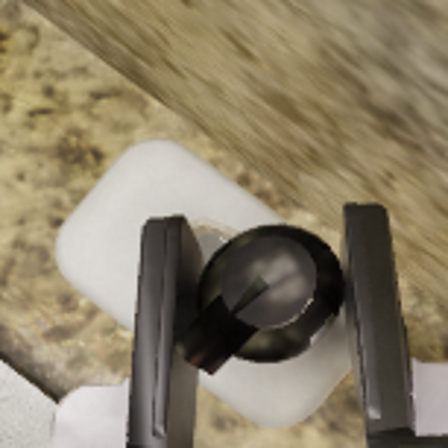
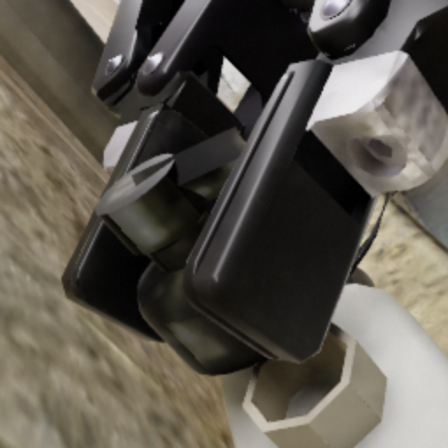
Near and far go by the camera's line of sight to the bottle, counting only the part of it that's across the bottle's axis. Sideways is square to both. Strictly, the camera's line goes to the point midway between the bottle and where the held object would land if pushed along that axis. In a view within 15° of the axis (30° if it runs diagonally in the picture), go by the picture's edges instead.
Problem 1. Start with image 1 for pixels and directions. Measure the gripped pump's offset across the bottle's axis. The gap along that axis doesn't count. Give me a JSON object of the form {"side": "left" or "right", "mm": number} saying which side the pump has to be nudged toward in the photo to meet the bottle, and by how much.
{"side": "left", "mm": 13.2}
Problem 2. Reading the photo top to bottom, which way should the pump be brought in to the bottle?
Toward the top
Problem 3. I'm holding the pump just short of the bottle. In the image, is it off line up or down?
down
